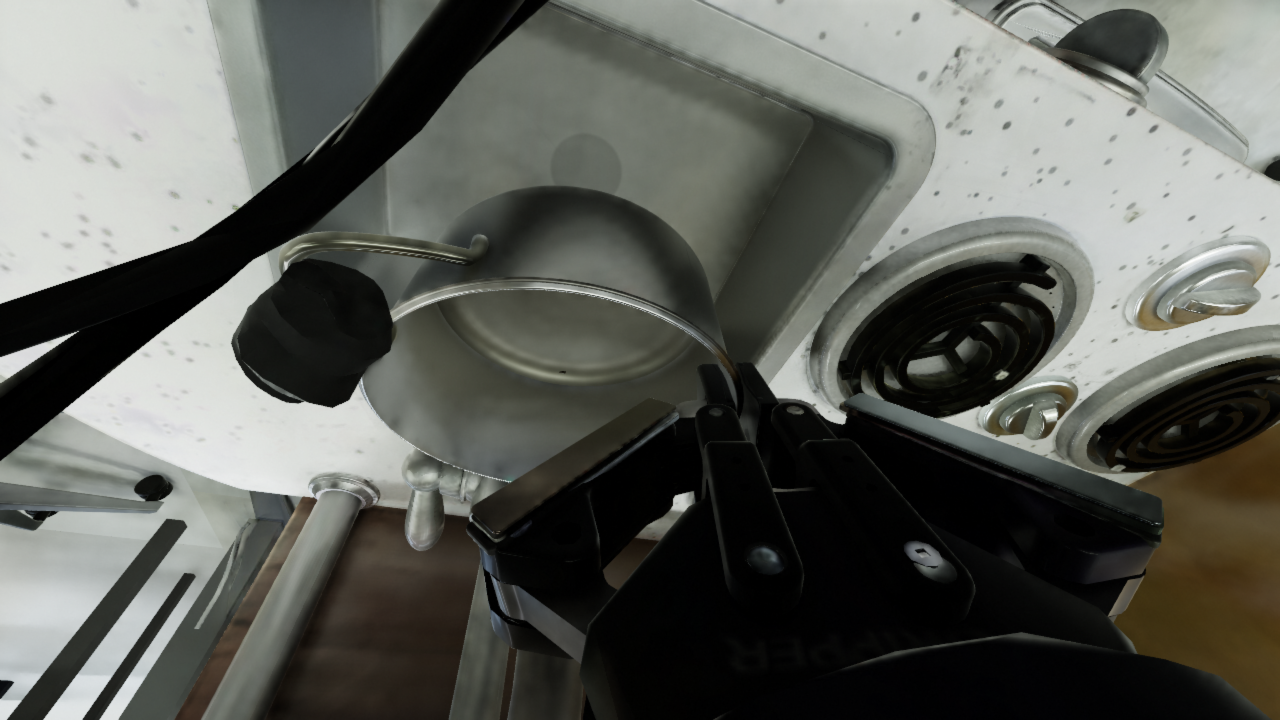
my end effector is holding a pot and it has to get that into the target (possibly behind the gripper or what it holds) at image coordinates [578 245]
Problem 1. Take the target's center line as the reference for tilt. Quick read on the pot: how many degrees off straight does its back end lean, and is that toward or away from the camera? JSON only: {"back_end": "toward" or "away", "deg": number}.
{"back_end": "away", "deg": 9}

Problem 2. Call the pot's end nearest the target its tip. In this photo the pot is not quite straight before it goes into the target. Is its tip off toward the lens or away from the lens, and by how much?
Toward the lens, 9°

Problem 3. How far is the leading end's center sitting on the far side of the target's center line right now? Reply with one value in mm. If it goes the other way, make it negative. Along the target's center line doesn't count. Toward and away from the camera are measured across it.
18

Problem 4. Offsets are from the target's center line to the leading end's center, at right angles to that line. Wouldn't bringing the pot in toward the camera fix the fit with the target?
Yes

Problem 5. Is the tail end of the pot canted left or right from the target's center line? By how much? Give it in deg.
0 degrees

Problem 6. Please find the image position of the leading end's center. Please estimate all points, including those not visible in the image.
[574, 298]

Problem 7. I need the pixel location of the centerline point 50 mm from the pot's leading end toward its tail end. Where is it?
[562, 392]

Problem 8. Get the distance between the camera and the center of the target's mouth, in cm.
20.2 cm

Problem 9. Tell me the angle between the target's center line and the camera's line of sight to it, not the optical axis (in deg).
29 degrees

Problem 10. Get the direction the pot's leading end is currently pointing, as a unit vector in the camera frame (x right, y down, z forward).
[0.00, -0.79, 0.62]

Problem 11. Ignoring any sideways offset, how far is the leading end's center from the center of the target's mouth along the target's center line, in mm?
14 mm

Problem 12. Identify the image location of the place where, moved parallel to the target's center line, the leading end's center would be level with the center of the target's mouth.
[577, 280]

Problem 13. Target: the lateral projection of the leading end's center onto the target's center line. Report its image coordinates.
[576, 263]
